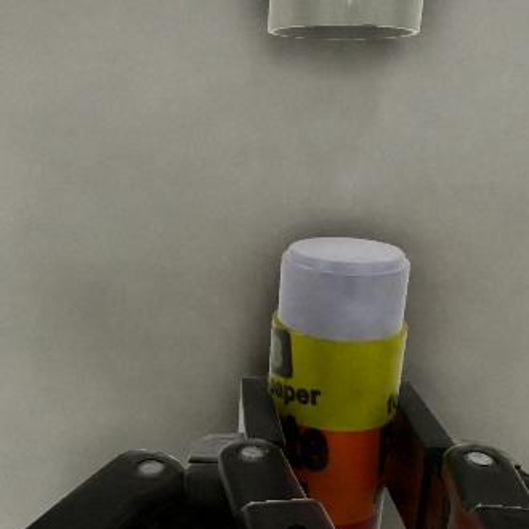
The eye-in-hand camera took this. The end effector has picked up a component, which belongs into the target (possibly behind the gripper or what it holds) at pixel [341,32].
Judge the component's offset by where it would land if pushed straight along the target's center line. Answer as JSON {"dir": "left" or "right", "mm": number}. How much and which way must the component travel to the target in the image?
{"dir": "left", "mm": 5}
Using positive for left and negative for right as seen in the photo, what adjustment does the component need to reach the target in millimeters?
+5 mm
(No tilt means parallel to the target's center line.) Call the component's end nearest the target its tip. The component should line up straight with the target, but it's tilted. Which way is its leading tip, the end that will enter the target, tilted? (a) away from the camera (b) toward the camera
b
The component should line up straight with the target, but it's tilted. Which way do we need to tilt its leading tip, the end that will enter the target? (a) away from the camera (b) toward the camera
a
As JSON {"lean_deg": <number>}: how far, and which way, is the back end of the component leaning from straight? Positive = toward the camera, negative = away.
{"lean_deg": -2}
